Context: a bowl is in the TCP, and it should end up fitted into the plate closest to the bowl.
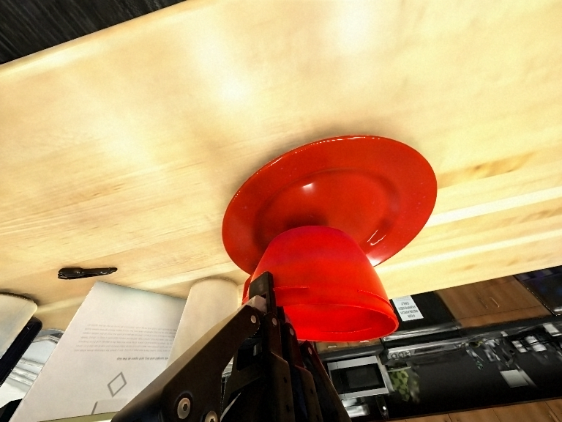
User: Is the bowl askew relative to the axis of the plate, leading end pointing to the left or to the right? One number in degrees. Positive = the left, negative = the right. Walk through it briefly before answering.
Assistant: Leading end at (310, 250)
50 mm back along its center line: (312, 292)
If it were straight, that would be at (321, 291)
The difference has a component of 8.7 px to the left
At about 0.98 px/mm, that's 8.7 / 0.98 = 8.9 mm
Its back end leans asin(8.9 / 50) = 10° that way, so its leading end points to the right
Answer: -10
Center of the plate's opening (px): (327, 237)
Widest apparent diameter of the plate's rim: 213 px
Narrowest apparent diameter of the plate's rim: 130 px
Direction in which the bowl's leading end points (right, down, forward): [0.06, -0.73, 0.68]
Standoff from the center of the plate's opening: 15.4 mm
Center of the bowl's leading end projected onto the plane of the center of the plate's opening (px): (307, 240)
